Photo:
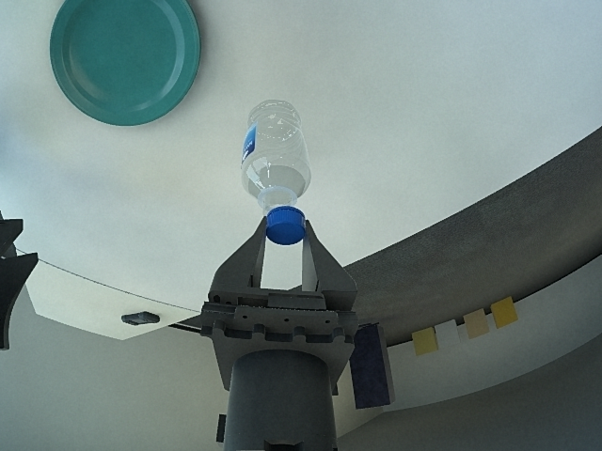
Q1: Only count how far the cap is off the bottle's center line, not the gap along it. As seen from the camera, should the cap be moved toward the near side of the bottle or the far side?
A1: near
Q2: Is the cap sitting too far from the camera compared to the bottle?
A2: Yes
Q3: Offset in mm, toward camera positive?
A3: -3 mm
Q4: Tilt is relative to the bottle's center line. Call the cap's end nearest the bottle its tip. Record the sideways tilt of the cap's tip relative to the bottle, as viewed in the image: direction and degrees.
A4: Right, 4°
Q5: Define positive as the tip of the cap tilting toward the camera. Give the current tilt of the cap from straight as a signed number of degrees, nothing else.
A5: -5
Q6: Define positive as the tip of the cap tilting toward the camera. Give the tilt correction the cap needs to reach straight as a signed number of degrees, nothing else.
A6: 5
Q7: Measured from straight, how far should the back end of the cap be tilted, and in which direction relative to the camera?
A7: 5°, away from the camera
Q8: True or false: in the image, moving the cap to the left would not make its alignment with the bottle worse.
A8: True
